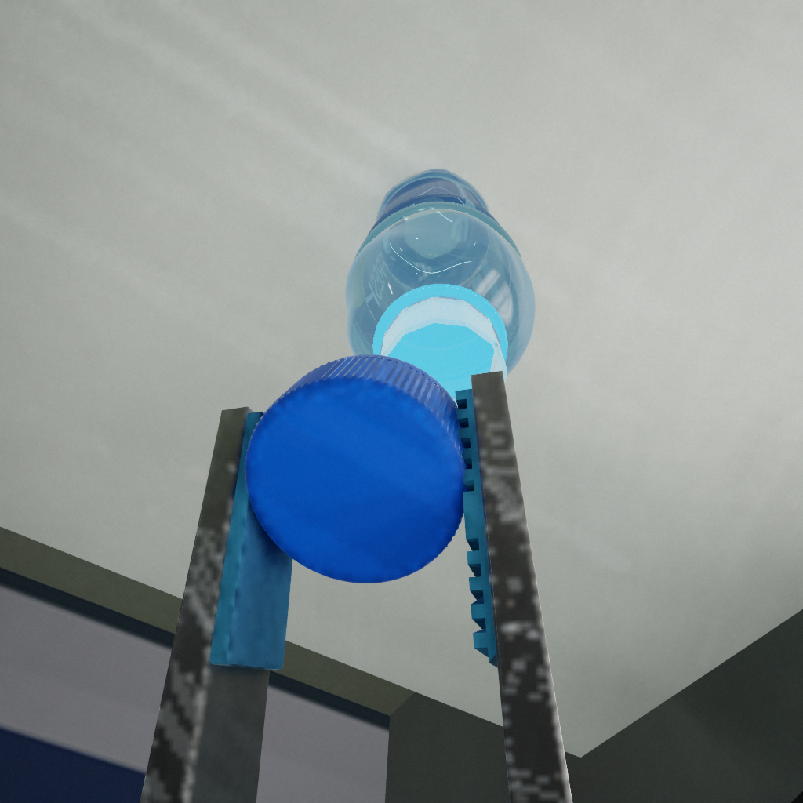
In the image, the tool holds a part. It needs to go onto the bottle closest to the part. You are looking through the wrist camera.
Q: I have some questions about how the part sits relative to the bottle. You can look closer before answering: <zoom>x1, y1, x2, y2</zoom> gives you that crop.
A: <zoom>150, 100, 620, 570</zoom>
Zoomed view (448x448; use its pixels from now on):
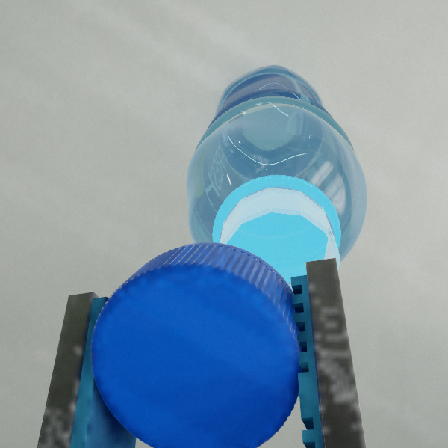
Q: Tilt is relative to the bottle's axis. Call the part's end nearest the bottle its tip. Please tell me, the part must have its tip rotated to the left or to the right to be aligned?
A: To the left.
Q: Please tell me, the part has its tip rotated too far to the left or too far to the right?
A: Too far to the right.
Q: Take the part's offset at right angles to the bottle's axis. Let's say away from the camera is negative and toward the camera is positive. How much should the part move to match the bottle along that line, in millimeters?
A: -2 mm
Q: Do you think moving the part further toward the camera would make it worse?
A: Yes
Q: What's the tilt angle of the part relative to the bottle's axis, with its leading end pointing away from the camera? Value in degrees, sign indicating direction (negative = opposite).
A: 11
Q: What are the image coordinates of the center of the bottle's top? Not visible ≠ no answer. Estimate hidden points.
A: (278, 266)
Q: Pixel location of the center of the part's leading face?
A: (213, 329)
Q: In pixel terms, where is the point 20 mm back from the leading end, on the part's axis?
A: (191, 371)
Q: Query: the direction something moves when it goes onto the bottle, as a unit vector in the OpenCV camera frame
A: [0.04, -0.49, 0.87]
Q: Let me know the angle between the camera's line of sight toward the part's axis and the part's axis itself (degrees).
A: 26 degrees
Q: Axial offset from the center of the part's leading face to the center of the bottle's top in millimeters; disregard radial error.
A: 36 mm
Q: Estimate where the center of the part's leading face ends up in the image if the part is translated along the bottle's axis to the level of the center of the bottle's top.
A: (224, 258)
